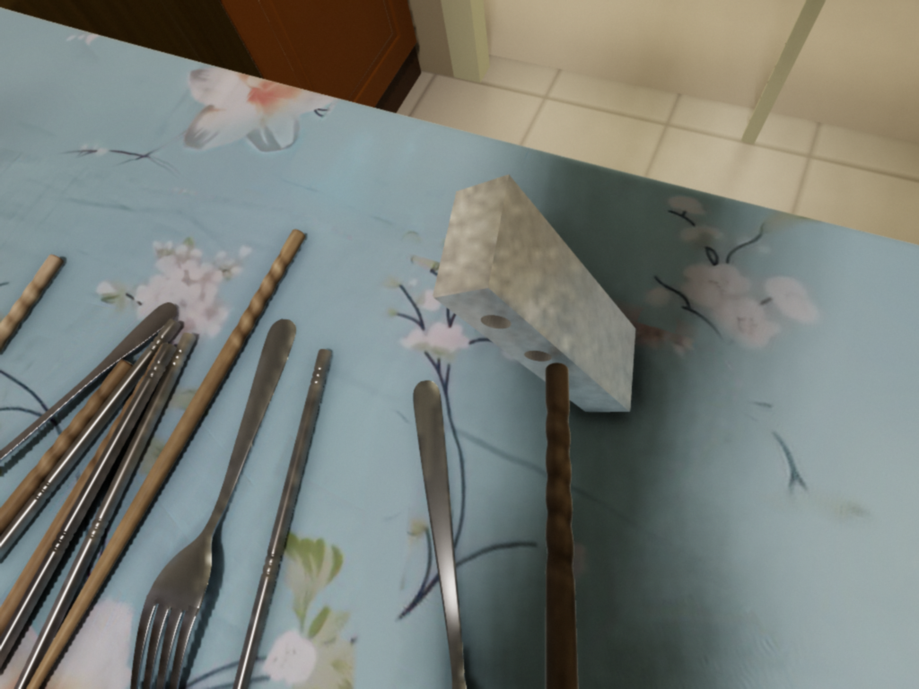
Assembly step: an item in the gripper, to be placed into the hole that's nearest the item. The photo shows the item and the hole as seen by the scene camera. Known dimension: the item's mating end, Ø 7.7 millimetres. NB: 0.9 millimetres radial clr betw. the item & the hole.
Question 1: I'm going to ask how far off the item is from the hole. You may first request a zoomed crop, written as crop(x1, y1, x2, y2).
crop(480, 320, 610, 450)
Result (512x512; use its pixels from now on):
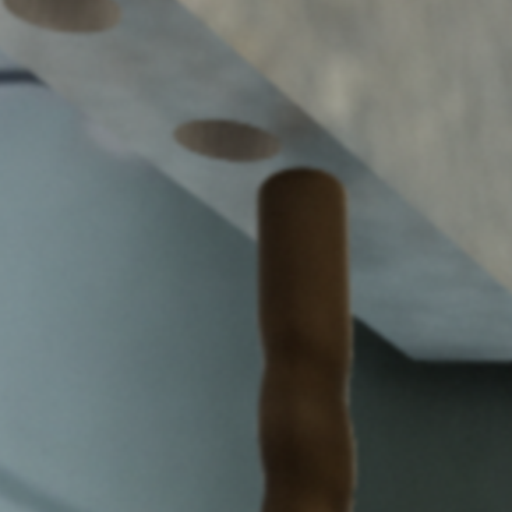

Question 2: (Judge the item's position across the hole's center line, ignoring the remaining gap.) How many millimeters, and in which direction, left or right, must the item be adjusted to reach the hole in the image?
6.8 mm, left

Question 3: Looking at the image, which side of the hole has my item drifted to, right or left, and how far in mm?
Right, 6.8 mm

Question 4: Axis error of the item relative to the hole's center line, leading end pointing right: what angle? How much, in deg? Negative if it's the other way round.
-6

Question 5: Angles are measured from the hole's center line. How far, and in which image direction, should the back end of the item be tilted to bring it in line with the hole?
6° to the left

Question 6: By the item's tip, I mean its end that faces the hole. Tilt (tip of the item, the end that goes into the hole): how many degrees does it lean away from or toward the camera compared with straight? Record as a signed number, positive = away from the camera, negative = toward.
12°

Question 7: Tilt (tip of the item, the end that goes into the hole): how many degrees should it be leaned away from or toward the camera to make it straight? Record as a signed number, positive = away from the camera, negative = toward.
-12°
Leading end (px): [301, 186]
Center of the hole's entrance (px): [227, 141]
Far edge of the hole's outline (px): [226, 160]
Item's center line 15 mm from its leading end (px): [303, 339]
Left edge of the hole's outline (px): [173, 133]
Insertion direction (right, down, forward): [0.18, -0.91, 0.37]
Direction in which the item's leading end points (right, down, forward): [0.09, -0.82, 0.56]
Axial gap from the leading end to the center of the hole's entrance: 3.6 mm
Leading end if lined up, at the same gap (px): [222, 178]
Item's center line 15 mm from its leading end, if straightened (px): [281, 351]
